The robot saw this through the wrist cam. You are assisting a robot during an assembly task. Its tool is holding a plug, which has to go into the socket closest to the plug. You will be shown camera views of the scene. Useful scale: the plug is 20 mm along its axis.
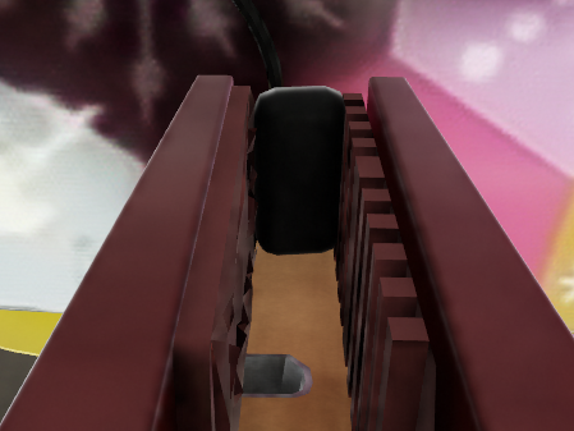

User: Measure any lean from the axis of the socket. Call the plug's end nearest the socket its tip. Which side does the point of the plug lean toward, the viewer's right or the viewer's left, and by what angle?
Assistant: The viewer's right, 6°
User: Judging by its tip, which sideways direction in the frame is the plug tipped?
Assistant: Right
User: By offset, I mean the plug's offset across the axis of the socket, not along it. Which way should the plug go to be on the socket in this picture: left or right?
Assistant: left
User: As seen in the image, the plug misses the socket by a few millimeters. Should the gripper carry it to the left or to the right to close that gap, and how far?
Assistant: To the left, 1.7 mm
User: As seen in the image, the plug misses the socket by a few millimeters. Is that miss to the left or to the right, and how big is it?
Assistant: To the right, 1.7 mm
